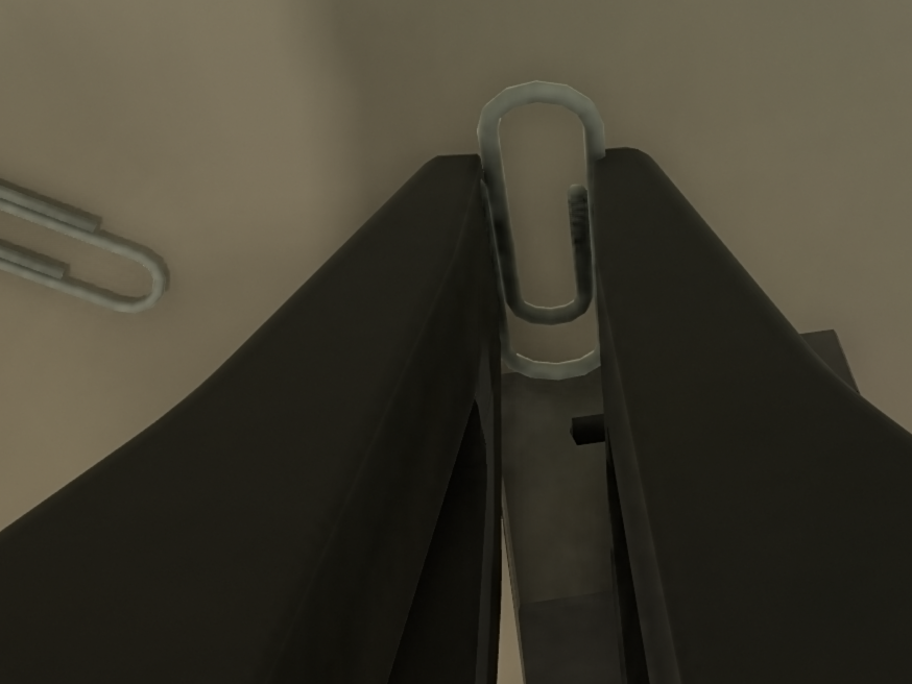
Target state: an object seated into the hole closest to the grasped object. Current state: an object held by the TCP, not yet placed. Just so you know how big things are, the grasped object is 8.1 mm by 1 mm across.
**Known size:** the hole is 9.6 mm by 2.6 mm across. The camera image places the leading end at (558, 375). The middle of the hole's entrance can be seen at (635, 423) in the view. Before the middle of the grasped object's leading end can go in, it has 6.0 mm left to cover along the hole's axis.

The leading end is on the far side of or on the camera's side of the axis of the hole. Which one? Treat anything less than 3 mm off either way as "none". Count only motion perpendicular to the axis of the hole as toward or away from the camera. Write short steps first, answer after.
Leading end at (558, 375), hole at (635, 423)
Gap along the axis ≈ 6.0 mm
Pushed straight in, it lands at (561, 431)
Its miss has a component of 5.3 px towards the camera
Scale that way ≈ 10.95 px/mm
Offset = 5.3 / 10.95 = 0.5 mm
Final answer: none
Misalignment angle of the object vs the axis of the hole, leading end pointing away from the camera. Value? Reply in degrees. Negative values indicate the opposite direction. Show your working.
If it were straight, the object would be seen about 41° from end-on
It's seen about 31° from end-on
Its rear end leans 41 - 31 = 10° towards the camera, so its leading end points away from the camera
Final answer: 10
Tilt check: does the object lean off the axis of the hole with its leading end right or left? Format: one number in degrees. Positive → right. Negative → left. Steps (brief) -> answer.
Leading end at (558, 375)
20 mm back along its center line: (537, 195)
If it were straight, that would be at (544, 154)
The difference has a component of 6.8 px left
At about 17.13 px/mm, that's 6.8 / 17.13 = 0.4 mm
Its rear end leans asin(0.4 / 20) = 1° that way, so its leading end points right
Final answer: 1
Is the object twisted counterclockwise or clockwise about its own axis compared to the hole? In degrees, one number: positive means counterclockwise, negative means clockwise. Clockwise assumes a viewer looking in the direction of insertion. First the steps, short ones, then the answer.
Across its leading end, its midline runs from (516, 378) to (600, 373)
Matched to the hole, that would run from (516, 382) to (599, 369)
So it's rolled about 7° clockwise
Final answer: -7
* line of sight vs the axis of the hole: 39 degrees
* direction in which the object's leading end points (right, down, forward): [0.04, 0.62, 0.79]
